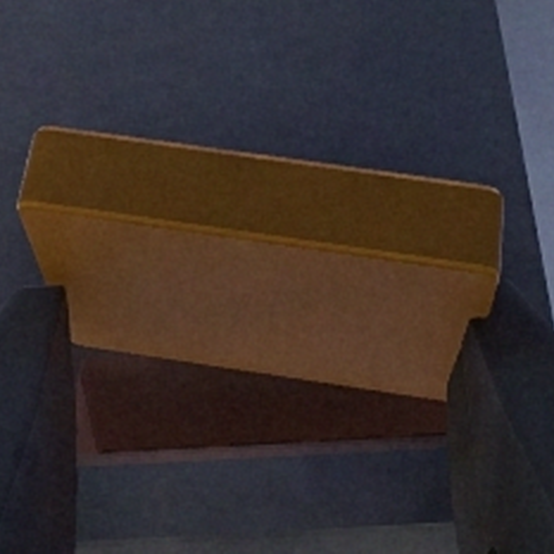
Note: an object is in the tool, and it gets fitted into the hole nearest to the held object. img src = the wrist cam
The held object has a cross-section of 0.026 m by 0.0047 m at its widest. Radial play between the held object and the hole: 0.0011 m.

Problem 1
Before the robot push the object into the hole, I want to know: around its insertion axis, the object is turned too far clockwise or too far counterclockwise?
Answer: Too far clockwise
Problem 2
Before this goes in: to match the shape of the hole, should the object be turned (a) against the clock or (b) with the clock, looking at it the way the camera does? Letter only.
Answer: a
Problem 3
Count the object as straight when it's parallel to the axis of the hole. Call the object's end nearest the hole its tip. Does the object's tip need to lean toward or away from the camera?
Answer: It needs to lean toward the camera.
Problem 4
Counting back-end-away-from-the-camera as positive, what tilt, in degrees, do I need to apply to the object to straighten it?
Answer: 11 degrees
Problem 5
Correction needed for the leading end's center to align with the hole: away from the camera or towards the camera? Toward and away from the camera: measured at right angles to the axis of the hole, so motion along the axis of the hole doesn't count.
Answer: away
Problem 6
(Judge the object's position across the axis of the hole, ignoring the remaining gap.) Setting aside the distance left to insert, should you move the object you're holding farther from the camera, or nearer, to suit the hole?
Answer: Farther
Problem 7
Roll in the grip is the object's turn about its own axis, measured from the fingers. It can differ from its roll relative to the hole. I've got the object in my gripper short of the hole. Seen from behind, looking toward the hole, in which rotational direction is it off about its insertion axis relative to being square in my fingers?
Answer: Clockwise
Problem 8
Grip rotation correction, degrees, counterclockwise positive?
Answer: +10°
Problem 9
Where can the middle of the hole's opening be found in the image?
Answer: (271, 395)
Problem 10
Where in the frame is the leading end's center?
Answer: (268, 337)
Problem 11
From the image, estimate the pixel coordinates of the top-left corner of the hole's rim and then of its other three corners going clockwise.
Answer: (78, 358), (461, 338), (474, 434), (74, 454)
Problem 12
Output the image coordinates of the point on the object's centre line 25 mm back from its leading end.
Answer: (259, 202)
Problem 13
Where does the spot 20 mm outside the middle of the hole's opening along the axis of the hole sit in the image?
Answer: (263, 253)
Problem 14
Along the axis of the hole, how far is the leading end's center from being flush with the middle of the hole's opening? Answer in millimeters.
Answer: 13.6 mm
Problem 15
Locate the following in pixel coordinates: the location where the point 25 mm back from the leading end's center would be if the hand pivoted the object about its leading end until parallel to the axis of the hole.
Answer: (255, 123)
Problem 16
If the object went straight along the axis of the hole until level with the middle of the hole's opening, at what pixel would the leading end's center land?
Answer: (273, 428)
